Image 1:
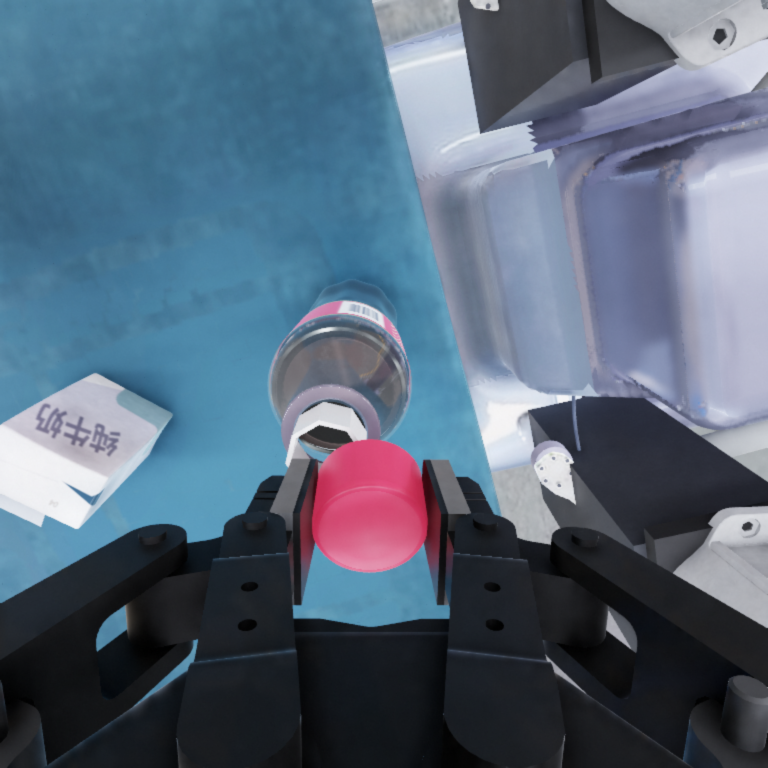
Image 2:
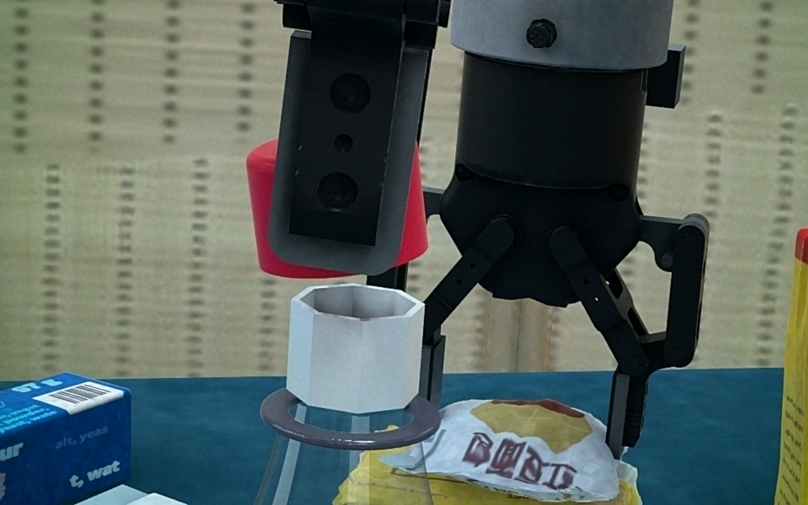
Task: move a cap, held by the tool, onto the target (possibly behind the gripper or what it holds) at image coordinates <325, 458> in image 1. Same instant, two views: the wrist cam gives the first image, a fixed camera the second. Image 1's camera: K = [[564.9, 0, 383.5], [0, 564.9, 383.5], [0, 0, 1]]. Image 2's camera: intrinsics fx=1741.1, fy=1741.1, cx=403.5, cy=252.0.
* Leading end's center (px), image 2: [343, 254]
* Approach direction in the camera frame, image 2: [-0.07, 0.97, 0.25]
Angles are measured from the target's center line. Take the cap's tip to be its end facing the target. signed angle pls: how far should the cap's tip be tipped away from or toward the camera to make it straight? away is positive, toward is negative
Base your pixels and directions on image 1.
+10°
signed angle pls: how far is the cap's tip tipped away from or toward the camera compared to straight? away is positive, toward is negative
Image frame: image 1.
-10°
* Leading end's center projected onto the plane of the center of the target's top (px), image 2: [339, 321]
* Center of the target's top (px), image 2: [358, 301]
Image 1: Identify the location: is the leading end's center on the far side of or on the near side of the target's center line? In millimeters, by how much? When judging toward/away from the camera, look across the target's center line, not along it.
Far side, 0.9 mm
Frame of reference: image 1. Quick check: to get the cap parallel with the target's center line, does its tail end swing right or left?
Left
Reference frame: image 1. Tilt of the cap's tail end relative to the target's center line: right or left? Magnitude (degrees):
Right, 2°
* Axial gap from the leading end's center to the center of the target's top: 12.5 mm
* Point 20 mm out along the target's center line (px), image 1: [319, 488]
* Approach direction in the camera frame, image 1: [-0.01, -0.29, 0.96]
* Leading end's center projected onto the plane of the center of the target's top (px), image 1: [370, 465]
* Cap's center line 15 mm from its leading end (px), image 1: [369, 518]
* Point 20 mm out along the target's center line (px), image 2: [364, 197]
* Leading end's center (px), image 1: [369, 483]
